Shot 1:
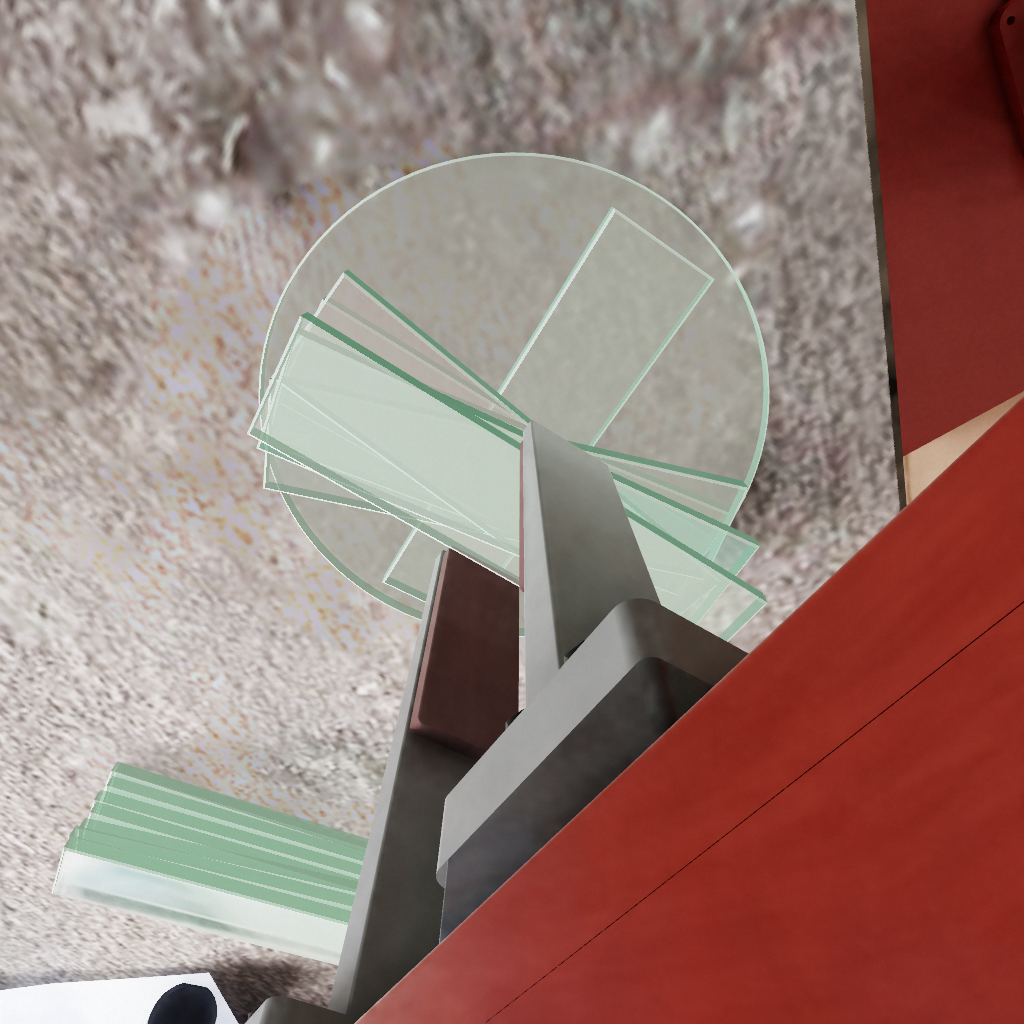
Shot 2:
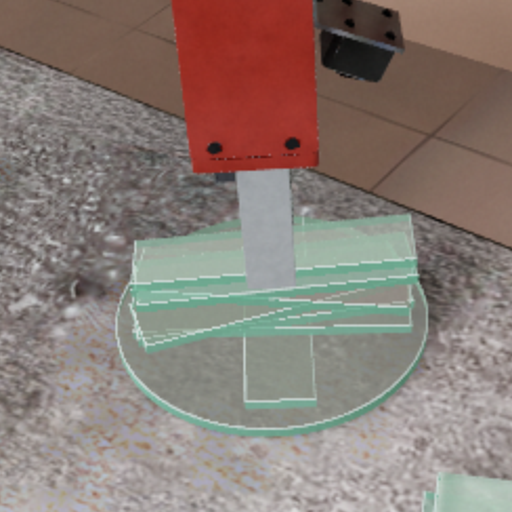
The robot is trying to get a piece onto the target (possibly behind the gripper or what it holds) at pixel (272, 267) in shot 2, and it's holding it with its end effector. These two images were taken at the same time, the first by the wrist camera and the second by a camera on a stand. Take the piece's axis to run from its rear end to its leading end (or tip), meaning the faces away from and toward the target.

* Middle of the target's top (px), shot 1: [518, 500]
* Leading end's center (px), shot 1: [518, 513]
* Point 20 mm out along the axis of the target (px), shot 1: [519, 543]
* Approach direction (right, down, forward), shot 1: [0.00, -0.48, 0.88]
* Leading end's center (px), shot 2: [271, 256]
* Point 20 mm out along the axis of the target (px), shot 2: [269, 232]
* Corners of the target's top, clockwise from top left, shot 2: [132, 260], [405, 230], [419, 275], [135, 305]
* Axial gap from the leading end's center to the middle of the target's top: 6.3 mm
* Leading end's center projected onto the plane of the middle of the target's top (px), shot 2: [272, 267]
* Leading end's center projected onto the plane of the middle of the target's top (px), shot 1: [518, 500]

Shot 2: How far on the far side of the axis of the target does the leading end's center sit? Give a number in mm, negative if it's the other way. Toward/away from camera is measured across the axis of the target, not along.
-0.1

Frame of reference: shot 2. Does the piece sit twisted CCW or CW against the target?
It sits twisted 6° CW.

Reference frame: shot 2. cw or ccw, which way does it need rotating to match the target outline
ccw

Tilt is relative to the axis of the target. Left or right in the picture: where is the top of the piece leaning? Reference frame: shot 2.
Left
